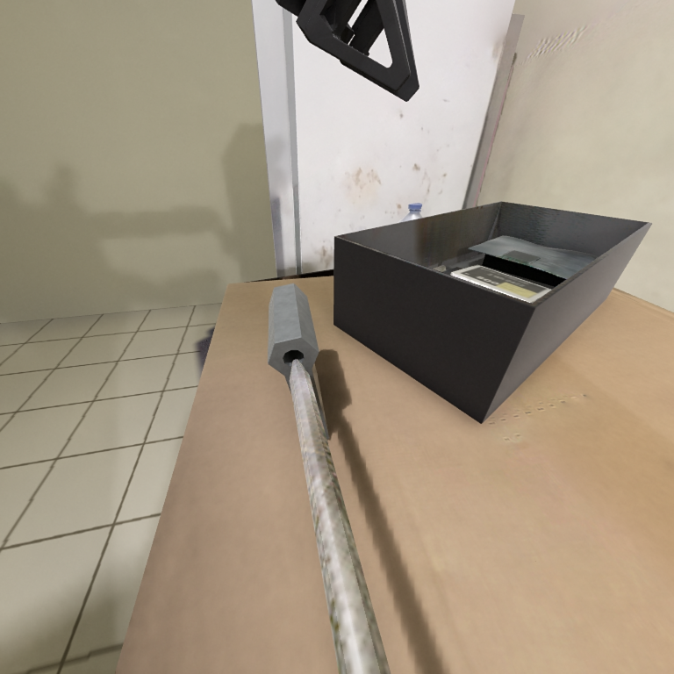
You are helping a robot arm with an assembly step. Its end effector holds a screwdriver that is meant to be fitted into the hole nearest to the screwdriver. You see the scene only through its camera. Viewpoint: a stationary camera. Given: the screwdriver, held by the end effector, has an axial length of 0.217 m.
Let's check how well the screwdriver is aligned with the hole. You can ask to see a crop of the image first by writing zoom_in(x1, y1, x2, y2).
zoom_in(240, 330, 340, 430)
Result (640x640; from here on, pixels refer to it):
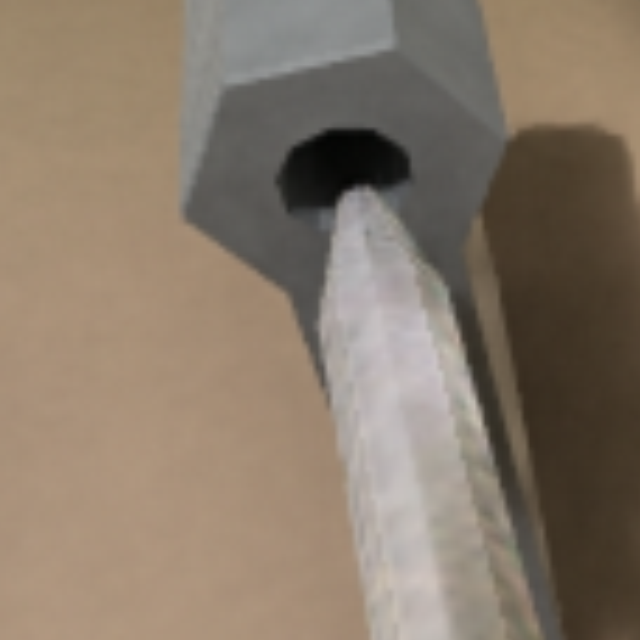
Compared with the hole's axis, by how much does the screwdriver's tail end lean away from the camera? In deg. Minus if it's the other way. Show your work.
If it were straight, the screwdriver would be seen about 39° from end-on
It's seen about 35° from end-on
Its tail end leans 39 - 35 = 4° closer to the camera, so its leading end points farther from the camera
Answer: -4
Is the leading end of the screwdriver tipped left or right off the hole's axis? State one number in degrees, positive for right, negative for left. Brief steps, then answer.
Leading end at (361, 205)
10 mm back along its center line: (392, 343)
If it were straight, that would be at (377, 362)
The difference has a component of 16.8 px right
At about 25.08 px/mm, that's 16.8 / 25.08 = 0.7 mm
Its tail end leans asin(0.7 / 10) = 4° that way, so its leading end points left
Answer: -4
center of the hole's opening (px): (345, 180)
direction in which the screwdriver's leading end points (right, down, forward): [-0.25, -0.48, 0.84]
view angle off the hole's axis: 38 deg
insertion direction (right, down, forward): [-0.18, -0.56, 0.81]
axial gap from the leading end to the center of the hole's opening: 1.7 mm
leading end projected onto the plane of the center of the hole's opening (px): (358, 182)
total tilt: 6 deg
